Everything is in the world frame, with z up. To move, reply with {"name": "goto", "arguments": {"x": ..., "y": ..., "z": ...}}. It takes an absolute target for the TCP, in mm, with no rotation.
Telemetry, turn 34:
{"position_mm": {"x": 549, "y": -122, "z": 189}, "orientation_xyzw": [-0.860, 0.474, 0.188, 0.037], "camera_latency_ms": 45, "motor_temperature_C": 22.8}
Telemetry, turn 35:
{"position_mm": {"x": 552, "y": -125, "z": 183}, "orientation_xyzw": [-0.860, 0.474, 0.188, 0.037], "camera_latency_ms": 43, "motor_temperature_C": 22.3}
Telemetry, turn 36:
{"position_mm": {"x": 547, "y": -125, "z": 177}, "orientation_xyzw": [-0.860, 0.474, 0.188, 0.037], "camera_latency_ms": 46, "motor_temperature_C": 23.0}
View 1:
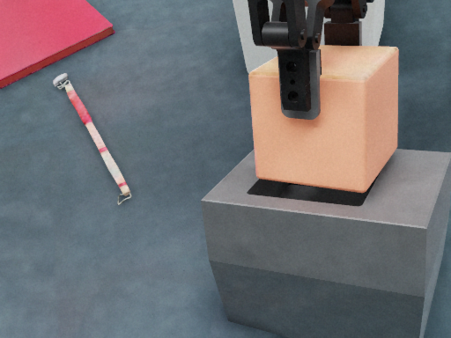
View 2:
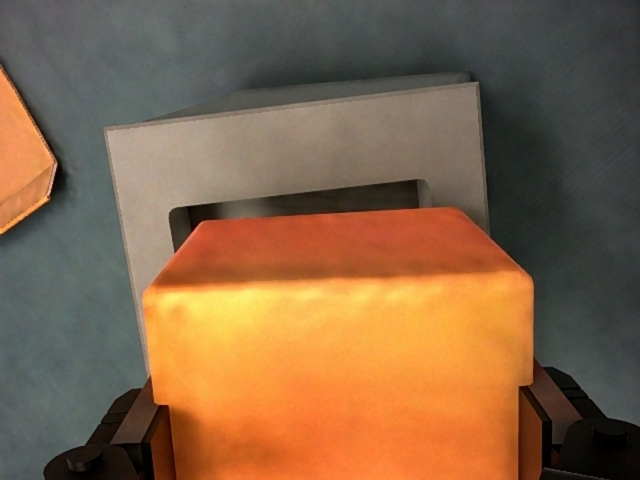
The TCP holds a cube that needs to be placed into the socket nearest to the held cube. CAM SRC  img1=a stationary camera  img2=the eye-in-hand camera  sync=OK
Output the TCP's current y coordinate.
-125 mm
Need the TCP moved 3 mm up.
{"name": "goto", "arguments": {"x": 547, "y": -125, "z": 180}}
